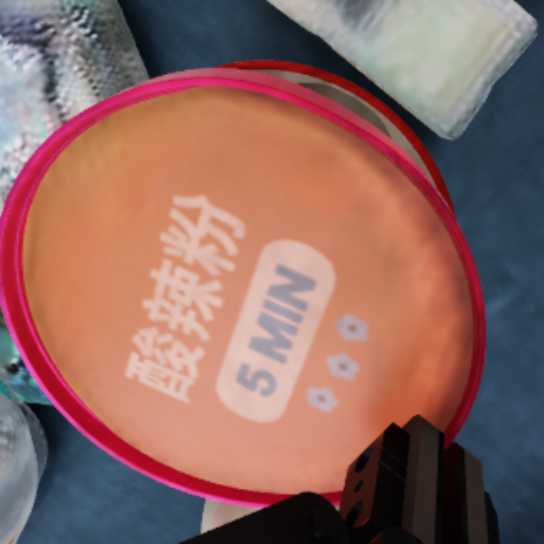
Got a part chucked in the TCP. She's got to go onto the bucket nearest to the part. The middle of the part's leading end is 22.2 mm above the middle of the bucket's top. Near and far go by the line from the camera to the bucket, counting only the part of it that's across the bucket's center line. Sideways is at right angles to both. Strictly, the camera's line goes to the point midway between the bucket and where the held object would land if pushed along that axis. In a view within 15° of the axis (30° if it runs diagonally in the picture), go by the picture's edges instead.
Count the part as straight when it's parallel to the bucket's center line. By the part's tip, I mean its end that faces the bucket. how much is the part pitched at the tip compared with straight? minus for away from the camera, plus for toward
+10°

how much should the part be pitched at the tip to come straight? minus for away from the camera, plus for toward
-10°

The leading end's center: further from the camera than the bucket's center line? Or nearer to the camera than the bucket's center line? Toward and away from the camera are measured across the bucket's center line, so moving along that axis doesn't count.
further

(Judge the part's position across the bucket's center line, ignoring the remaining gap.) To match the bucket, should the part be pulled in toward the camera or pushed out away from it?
Pulled in

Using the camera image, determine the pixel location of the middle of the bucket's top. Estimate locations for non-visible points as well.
(267, 252)

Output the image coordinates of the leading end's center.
(240, 293)

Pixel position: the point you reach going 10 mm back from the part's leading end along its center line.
(229, 314)

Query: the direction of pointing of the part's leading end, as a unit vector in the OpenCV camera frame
[0.23, -0.30, 0.93]

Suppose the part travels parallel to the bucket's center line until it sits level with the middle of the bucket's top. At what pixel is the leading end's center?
(257, 265)
